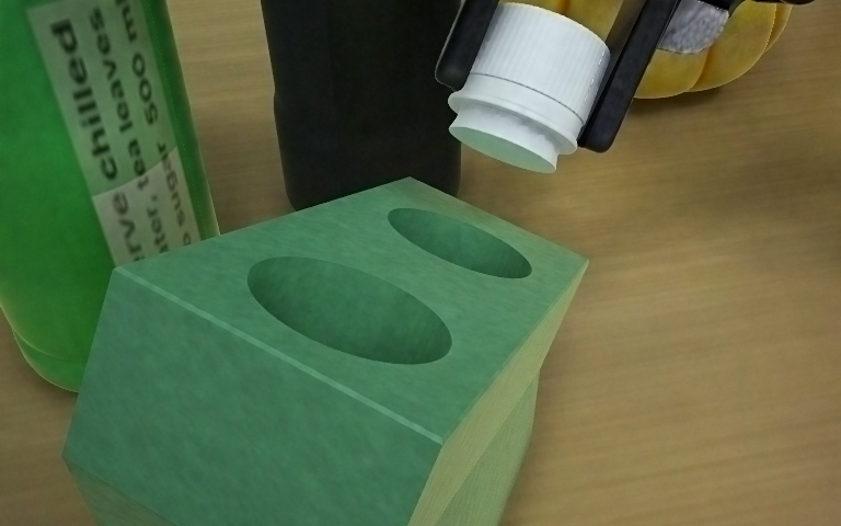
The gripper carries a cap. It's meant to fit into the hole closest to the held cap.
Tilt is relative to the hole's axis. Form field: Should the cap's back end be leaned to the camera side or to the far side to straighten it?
The back end should be leaned 20.1° to the camera side.

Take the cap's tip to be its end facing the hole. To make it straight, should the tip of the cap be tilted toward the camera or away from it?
The tip should be tilted 20.1° away from the camera.

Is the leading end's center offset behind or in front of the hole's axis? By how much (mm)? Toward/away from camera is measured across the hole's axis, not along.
Behind, 11.7 mm

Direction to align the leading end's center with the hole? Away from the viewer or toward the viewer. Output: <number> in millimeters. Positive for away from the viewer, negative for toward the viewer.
-11.7
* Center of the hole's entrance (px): [460, 241]
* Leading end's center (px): [501, 150]
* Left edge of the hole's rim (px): [388, 212]
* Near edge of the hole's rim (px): [451, 262]
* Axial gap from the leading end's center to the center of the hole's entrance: 19.9 mm
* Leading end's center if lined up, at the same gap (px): [494, 157]
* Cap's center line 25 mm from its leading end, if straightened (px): [545, 43]
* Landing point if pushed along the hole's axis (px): [468, 230]
